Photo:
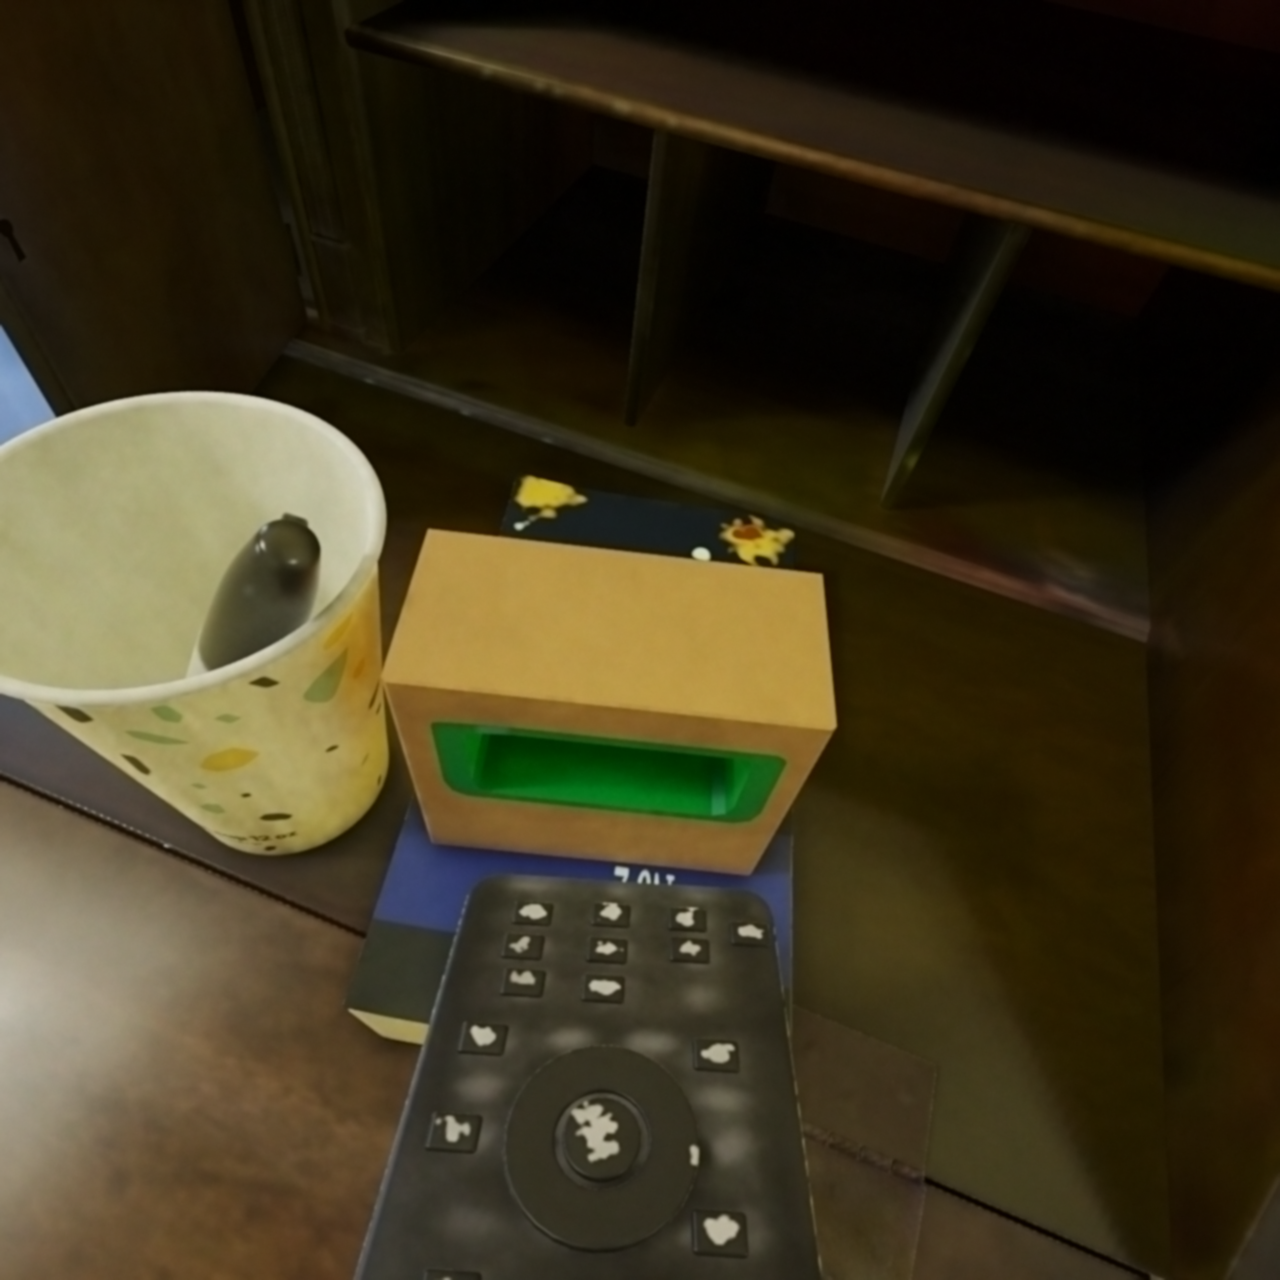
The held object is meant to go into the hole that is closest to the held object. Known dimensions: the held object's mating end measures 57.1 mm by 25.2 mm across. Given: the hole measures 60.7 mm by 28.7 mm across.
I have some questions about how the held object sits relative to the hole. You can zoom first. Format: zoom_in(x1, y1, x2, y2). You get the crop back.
zoom_in(240, 520, 1000, 1280)
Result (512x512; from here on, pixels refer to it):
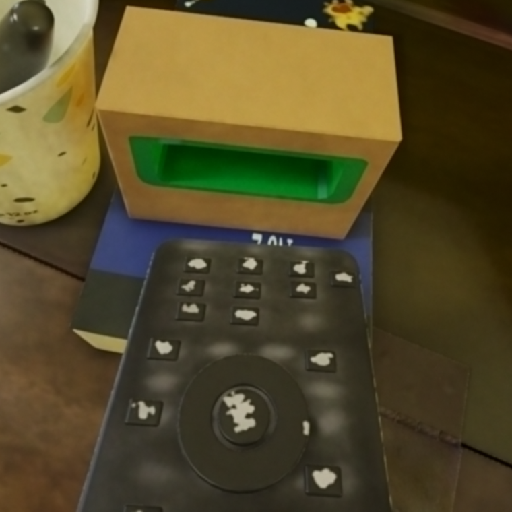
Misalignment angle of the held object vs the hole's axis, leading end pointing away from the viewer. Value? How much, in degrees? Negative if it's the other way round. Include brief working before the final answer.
If it were straight, the held object would be seen about 73° from end-on
It's seen about 49° from end-on
Its back end leans 73 - 49 = 24° toward the viewer, so its leading end points away from the viewer
Answer: +24
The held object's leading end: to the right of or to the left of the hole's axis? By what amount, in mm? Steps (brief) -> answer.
Leading end at [255, 269], hole at [246, 172]
Gap along the axis ≈ 30.9 mm
Pushed straight in, it lands at [263, 174]
Its miss has a component of 17.2 px to the right
Scale that way ≈ 3.03 px/mm
Offset = 17.2 / 3.03 = 5.7 mm
Answer: Right, 5.7 mm
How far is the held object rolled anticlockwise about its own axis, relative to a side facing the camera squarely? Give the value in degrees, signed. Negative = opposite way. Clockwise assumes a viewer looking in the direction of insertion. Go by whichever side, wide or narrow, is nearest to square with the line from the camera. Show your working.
Across its leading end, its midline runs from [166, 263] to [345, 275]
Square to the camera, that would run from [166, 262] to [345, 276]
So it's rolled about 1° anticlockwise
Answer: +1
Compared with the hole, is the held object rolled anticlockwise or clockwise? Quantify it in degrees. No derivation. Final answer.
Anticlockwise, 4 deg
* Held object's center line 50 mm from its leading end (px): [241, 457]
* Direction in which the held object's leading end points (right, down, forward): [0.04, -0.49, 0.87]
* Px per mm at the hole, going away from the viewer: 1.4
